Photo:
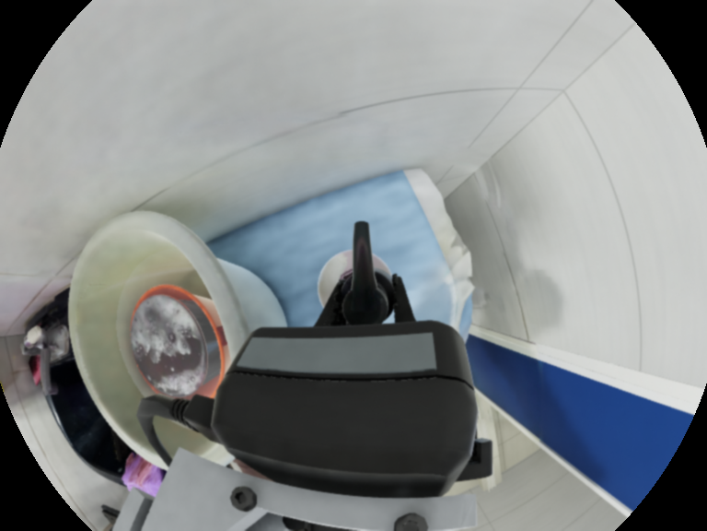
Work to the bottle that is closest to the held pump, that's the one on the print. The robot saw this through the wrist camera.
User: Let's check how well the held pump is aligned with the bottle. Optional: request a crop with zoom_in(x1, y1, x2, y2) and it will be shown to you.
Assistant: zoom_in(300, 240, 430, 370)
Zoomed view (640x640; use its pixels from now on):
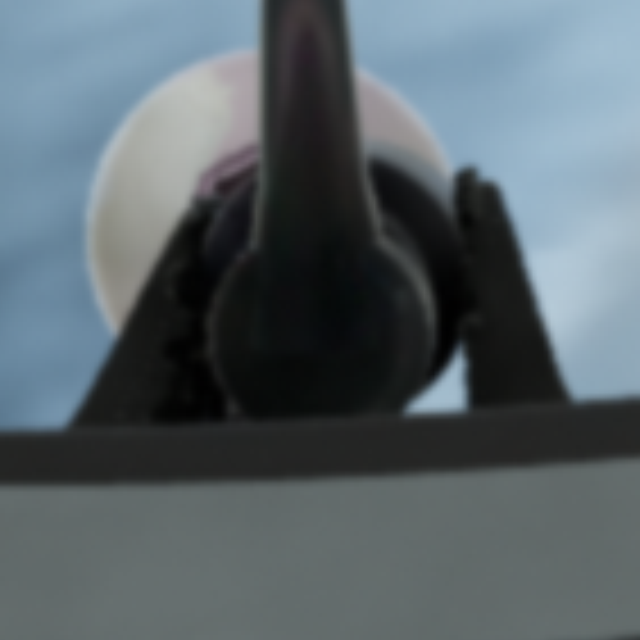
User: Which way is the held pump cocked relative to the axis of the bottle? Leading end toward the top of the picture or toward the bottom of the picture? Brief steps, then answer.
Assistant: Leading end at (355, 265)
30 mm back along its center line: (314, 312)
If it were straight, that would be at (381, 280)
The difference has a component of 32.9 px toward the bottom of the picture
At about 10.29 px/mm, that's 32.9 / 10.29 = 3.2 mm
Its back end leans asin(3.2 / 30) = 6° that way, so its leading end points toward the top of the picture
Answer: Up
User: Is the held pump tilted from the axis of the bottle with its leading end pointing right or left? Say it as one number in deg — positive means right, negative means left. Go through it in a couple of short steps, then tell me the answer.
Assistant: Leading end at (355, 265)
30 mm back along its center line: (314, 312)
If it were straight, that would be at (381, 280)
The difference has a component of 65.9 px left
At about 10.3 px/mm, that's 65.9 / 10.3 = 6.4 mm
Its back end leans asin(6.4 / 30) = 12° that way, so its leading end points right
Answer: 12
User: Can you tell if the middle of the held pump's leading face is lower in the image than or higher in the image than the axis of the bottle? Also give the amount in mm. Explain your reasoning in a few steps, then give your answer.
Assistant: Leading end at (355, 265), bottle at (280, 236)
Gap along the axis ≈ 6.7 mm
Pushed straight on, it lands at (350, 263)
Its miss has a component of 26.9 px toward the bottom of the picture
Scale that way ≈ 7.97 px/mm
Offset = 26.9 / 7.97 = 3.4 mm
Answer: Lower, 3.4 mm
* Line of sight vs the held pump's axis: 12 degrees
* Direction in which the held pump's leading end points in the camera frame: [0.20, -0.04, 0.98]
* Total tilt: 14 degrees
